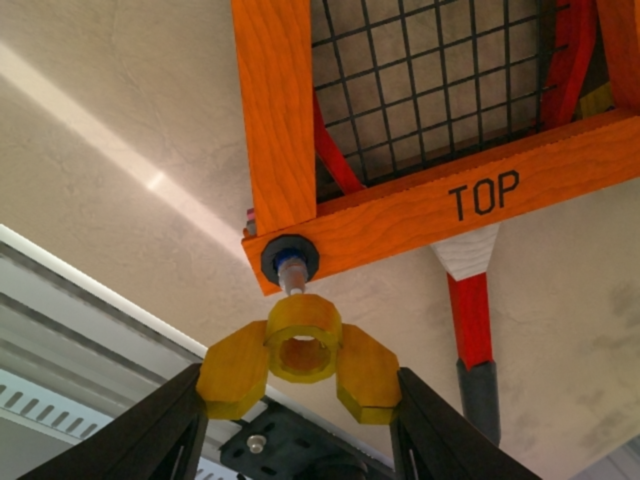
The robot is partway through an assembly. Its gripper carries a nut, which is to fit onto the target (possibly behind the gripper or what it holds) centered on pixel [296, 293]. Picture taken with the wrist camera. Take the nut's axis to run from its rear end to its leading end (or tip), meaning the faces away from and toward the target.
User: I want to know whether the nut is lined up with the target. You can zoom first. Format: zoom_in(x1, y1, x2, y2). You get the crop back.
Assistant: zoom_in(200, 220, 420, 440)
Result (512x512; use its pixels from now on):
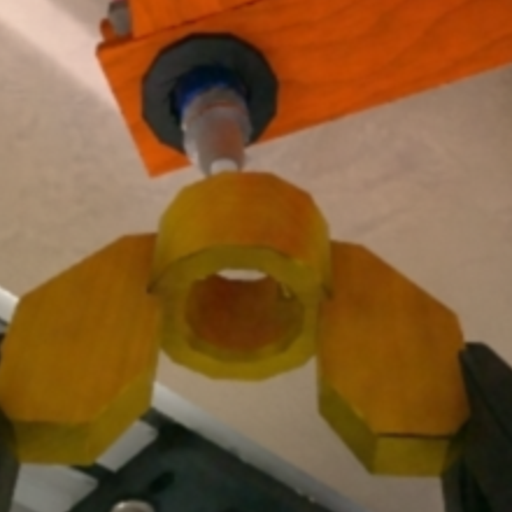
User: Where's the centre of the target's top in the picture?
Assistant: (224, 171)
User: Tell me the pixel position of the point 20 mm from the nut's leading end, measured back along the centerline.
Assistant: (237, 360)
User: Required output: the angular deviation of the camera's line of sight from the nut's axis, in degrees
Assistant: 42
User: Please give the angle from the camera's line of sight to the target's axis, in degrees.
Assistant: 34
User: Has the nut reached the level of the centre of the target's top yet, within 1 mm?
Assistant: no
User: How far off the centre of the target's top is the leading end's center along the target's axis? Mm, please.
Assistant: 24.9 mm
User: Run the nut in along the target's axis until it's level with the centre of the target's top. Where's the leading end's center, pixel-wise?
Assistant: (225, 138)
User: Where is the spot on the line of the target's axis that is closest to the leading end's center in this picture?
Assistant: (242, 274)
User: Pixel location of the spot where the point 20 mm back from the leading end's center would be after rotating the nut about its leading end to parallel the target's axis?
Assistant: (265, 350)
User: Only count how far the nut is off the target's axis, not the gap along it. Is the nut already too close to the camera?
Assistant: Yes
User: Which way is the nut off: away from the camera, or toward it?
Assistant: toward
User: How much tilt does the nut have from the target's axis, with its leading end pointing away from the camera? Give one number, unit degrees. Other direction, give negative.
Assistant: -2
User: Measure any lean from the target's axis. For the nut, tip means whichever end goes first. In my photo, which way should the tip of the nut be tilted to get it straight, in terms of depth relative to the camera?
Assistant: Away from the camera
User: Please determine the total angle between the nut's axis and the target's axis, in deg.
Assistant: 10
